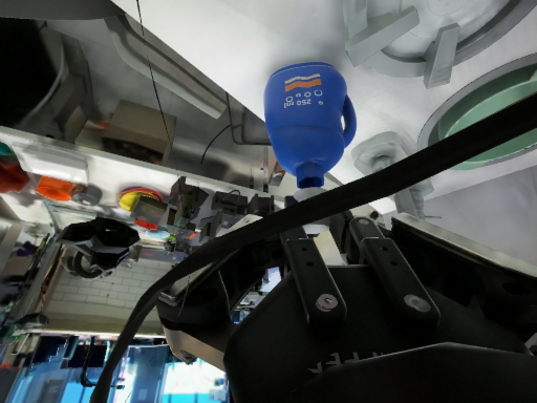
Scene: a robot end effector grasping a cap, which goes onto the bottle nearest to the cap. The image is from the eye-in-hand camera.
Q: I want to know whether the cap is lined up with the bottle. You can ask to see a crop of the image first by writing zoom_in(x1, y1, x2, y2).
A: zoom_in(240, 160, 360, 280)
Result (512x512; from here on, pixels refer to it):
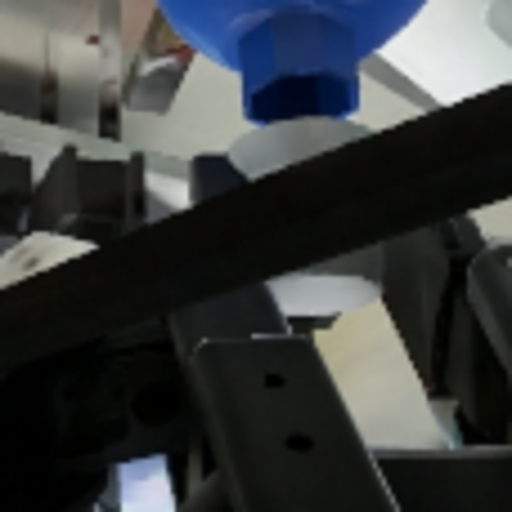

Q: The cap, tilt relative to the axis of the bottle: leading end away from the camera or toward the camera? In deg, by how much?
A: toward, 6.1°

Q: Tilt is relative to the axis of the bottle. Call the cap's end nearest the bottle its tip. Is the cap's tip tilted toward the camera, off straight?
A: Yes.

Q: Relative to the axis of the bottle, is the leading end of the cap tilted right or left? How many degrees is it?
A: right, 0.9°

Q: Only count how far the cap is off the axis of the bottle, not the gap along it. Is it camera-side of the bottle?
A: Yes.

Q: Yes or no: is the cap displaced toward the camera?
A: Yes
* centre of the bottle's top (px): (300, 102)
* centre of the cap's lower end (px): (307, 152)
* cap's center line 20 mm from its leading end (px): (317, 274)
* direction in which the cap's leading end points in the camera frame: [0.00, -0.91, 0.41]
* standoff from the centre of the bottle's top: 12 mm
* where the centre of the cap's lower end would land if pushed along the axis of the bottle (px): (300, 89)
